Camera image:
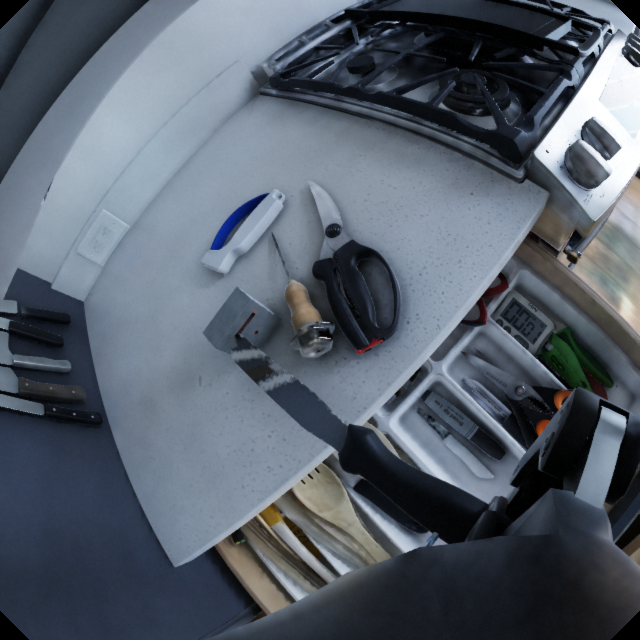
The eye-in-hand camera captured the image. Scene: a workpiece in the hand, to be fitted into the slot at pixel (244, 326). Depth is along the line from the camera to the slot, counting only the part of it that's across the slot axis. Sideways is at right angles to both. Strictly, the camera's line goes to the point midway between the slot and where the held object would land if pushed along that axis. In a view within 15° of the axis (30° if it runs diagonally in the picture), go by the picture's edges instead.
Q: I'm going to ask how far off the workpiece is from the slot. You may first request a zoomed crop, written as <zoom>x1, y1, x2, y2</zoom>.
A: <zoom>160, 290, 310, 440</zoom>
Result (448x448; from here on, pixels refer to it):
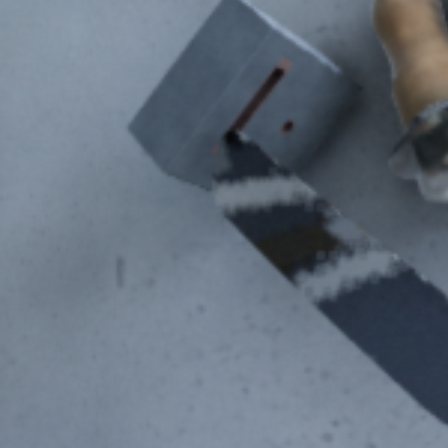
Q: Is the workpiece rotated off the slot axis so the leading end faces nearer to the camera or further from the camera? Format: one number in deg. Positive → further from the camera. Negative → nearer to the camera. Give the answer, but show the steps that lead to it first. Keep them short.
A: Leading end at [215, 159]
50 mm back along its center line: [298, 234]
If it were straight, that would be at [309, 258]
The difference has a component of 20.6 px nearer to the camera
At about 1.81 px/mm, that's 20.6 / 1.81 = 11.4 mm
Its rear end leans asin(11.4 / 50) = 13° that way, so its leading end points further from the camera
Final answer: +13
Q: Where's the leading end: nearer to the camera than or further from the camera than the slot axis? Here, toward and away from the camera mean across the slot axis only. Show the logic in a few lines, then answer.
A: Leading end at [215, 159], slot at [251, 107]
Gap along the axis ≈ 7.6 mm
Pushed straight in, it lands at [202, 145]
Its miss has a component of 7.4 px nearer to the camera
Scale that way ≈ 1.96 px/mm
Offset = 7.4 / 1.96 = 3.8 mm
Final answer: Nearer
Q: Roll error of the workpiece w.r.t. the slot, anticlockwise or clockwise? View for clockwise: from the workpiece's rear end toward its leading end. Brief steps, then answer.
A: Across its leading end, its midline runs from [211, 181] to [219, 136]
Matched to the slot, that would run from [202, 179] to [228, 138]
So it's rolled about 25° anticlockwise
Final answer: Anticlockwise
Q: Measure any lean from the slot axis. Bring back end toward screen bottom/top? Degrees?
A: Toward screen bottom, 3°
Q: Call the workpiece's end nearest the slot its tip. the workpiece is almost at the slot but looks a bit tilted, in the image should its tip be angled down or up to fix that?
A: its tip should be angled up.
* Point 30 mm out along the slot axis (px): [305, 160]
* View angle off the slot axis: 51 deg
